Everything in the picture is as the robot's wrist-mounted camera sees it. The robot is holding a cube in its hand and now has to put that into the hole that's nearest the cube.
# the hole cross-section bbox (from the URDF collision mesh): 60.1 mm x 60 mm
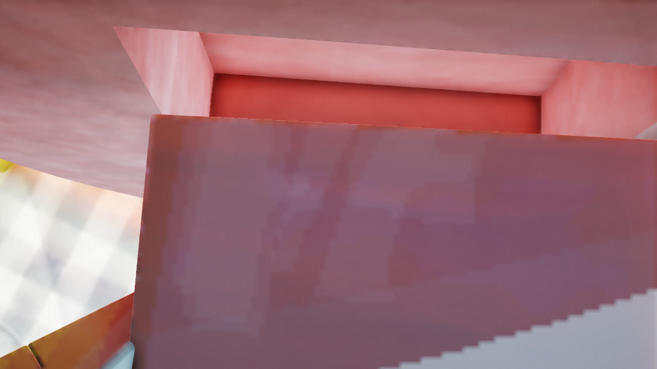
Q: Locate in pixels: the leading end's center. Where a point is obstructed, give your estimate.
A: (382, 177)
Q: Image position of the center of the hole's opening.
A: (387, 139)
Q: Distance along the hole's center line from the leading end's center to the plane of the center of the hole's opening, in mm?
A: 2 mm
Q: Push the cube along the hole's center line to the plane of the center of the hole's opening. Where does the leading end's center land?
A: (383, 165)
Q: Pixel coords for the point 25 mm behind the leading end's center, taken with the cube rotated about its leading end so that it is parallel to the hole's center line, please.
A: (373, 342)
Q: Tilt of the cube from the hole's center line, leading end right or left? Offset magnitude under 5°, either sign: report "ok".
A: ok
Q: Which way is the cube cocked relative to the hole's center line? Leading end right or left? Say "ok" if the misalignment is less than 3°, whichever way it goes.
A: ok
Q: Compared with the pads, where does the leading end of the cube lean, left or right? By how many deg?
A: Right, 0.1°
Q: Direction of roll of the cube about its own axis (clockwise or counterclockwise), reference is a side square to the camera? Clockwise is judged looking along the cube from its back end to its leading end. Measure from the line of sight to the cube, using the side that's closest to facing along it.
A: Clockwise
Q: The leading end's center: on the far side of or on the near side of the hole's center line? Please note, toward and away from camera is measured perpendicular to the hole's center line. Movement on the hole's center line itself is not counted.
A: Far side
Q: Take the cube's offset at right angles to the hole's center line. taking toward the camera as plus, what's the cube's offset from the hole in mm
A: -14 mm
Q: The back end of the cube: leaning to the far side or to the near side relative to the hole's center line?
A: Far side
